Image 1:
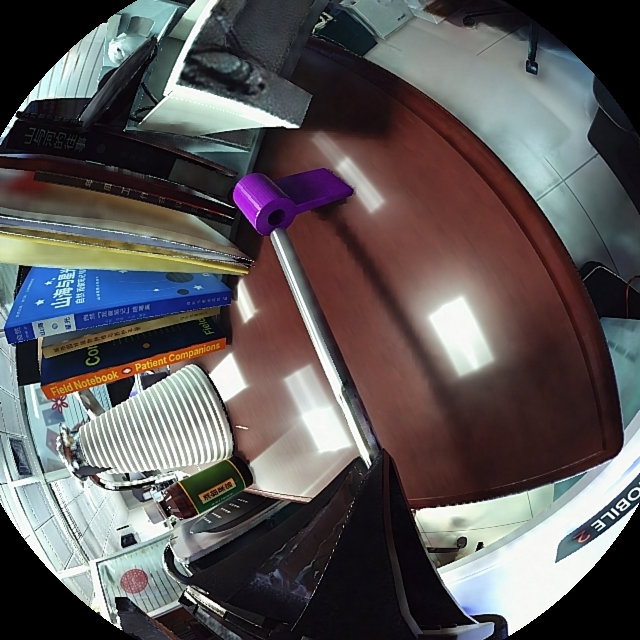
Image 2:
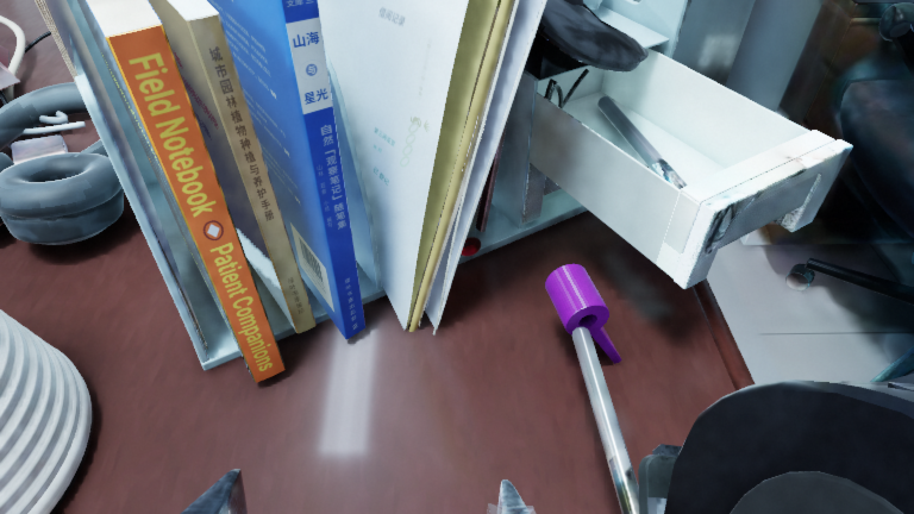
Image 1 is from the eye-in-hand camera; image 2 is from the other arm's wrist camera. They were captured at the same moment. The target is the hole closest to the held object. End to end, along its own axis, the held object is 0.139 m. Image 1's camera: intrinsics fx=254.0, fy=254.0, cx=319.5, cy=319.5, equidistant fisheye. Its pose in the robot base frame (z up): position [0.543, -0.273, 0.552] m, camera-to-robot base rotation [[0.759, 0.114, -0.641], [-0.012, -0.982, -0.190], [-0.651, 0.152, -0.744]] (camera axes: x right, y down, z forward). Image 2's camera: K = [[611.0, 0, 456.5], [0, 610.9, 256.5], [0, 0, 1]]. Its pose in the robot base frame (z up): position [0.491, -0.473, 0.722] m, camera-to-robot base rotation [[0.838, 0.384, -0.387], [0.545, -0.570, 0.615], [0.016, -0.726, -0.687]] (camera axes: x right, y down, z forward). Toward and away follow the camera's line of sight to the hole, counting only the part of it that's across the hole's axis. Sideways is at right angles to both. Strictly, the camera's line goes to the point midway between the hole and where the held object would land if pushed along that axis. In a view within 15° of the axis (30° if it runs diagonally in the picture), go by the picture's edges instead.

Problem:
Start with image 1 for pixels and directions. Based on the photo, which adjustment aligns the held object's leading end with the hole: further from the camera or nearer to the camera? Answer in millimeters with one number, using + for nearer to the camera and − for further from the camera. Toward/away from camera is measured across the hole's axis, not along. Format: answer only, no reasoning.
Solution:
+5

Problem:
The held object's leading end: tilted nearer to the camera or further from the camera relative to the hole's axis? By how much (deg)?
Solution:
0.4° nearer

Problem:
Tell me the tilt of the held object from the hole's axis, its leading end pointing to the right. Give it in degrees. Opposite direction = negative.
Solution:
+13.2
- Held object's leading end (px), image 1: (277, 231)
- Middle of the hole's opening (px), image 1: (276, 217)
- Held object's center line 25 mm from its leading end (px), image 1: (292, 265)
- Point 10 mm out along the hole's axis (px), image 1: (285, 227)
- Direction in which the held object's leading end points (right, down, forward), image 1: [-0.38, -0.88, 0.30]
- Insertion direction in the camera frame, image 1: [-0.57, -0.75, 0.34]
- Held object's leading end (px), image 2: (579, 331)
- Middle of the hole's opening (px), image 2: (587, 321)
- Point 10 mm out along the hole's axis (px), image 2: (595, 334)
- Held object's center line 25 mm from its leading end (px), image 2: (589, 364)
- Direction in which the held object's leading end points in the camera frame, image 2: [-0.05, -0.60, 0.80]
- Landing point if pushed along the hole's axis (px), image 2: (576, 325)
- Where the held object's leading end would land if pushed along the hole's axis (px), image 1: (274, 227)

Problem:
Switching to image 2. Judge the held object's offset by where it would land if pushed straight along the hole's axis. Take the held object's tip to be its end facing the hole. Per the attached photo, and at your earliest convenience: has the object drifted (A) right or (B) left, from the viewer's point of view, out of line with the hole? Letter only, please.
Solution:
B

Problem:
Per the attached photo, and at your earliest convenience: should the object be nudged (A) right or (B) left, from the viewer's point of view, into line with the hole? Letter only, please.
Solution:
A
